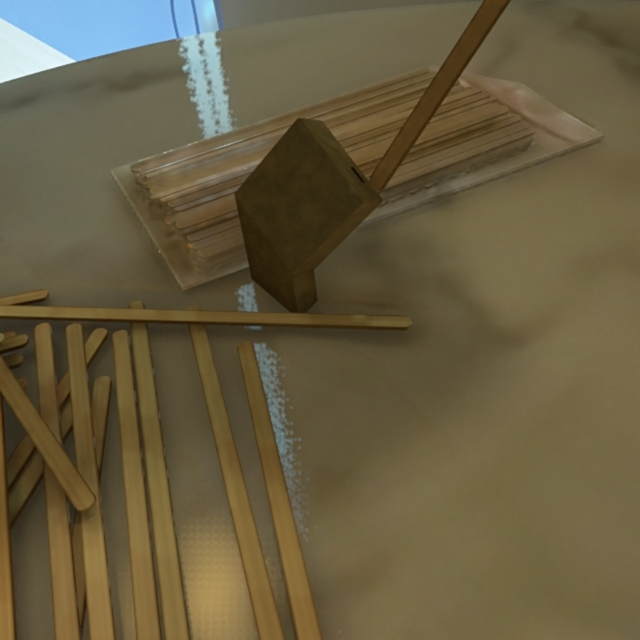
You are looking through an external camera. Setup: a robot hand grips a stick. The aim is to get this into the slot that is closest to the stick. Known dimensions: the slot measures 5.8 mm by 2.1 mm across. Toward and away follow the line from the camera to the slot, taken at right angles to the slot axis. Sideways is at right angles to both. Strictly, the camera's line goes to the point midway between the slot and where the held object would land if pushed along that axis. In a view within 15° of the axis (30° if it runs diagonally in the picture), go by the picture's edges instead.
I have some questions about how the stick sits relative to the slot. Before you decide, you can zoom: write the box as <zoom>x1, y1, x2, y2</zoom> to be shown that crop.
<zoom>320, 100, 470, 250</zoom>
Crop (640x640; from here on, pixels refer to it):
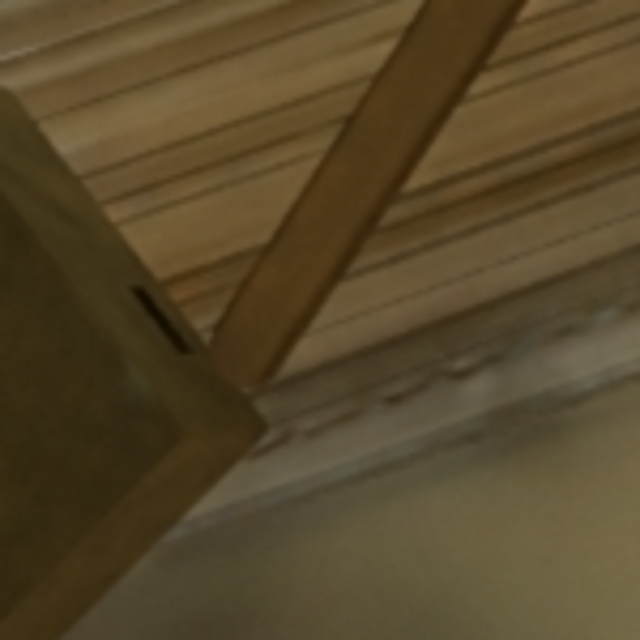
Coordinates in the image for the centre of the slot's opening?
[161, 320]
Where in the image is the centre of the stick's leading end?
[228, 375]
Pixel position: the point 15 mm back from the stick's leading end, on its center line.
[349, 192]
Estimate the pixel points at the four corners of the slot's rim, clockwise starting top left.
[127, 286], [143, 286], [194, 353], [179, 354]
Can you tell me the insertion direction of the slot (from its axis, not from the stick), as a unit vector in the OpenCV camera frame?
[-0.63, 0.58, 0.52]
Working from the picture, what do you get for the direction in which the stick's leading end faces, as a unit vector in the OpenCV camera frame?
[-0.45, 0.63, 0.63]
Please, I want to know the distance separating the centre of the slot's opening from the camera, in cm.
20.2 cm
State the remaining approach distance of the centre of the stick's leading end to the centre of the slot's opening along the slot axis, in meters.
0.0011 m
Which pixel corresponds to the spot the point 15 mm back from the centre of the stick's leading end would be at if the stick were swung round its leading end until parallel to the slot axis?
[390, 212]
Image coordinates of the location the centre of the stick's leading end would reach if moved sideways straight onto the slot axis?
[172, 308]
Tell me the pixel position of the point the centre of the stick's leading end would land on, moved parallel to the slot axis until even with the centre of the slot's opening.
[217, 387]
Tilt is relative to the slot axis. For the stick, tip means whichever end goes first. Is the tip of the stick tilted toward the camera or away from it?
away
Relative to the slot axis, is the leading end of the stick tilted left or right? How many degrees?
right, 10.1 degrees
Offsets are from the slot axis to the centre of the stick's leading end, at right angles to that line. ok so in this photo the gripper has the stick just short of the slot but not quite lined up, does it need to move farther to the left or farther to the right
farther to the left
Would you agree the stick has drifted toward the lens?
Yes
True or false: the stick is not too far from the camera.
True
